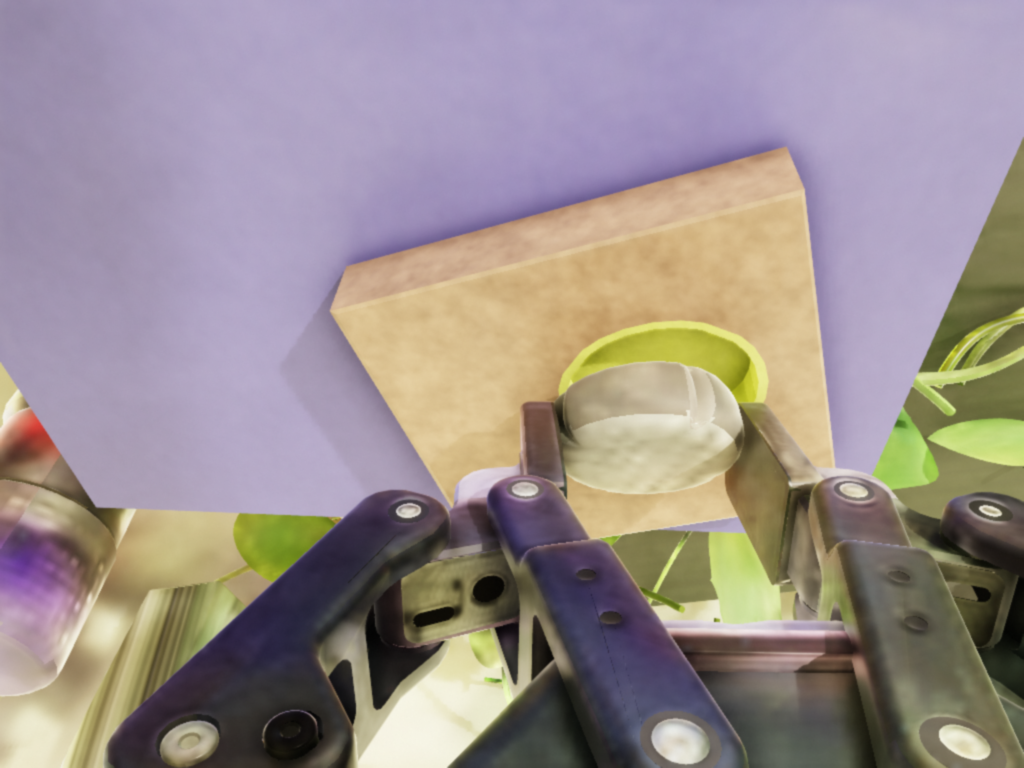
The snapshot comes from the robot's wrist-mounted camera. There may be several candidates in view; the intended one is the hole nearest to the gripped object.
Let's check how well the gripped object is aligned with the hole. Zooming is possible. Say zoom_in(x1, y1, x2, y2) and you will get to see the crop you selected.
zoom_in(340, 100, 810, 570)
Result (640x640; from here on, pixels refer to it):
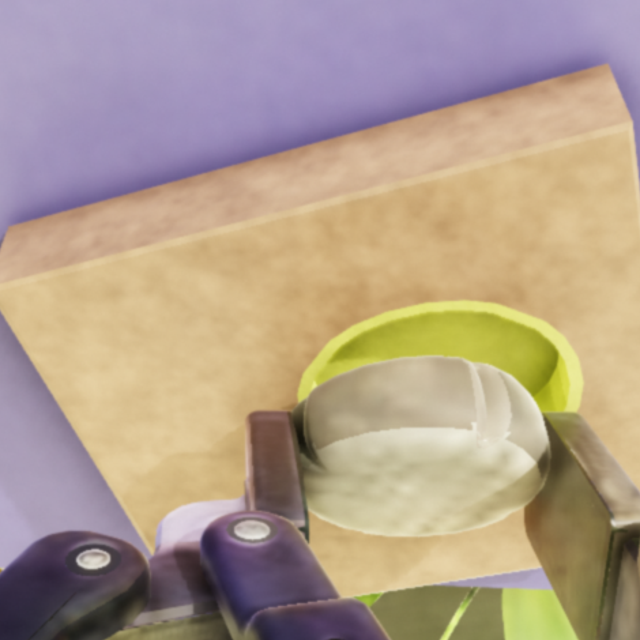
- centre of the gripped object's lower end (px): (407, 410)
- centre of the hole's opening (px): (438, 399)
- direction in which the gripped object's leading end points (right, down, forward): [0.00, -0.82, 0.58]
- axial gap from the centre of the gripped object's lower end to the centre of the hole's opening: 5 mm
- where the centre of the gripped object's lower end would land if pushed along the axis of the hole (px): (405, 388)
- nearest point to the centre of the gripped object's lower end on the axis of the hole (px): (440, 421)
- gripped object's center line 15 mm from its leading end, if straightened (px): (412, 479)
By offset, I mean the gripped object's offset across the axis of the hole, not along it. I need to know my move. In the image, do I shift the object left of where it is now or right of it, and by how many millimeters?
Right of it, 5 mm
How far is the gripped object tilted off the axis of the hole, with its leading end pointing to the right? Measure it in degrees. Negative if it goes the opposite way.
-1
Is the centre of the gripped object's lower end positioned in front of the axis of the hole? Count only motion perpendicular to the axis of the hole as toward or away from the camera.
yes
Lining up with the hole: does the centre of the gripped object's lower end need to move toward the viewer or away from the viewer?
away
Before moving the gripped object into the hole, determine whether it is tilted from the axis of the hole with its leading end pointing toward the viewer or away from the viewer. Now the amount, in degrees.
toward, 12°
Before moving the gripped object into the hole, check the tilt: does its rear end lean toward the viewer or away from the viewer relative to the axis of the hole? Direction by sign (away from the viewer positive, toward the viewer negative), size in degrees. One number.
12
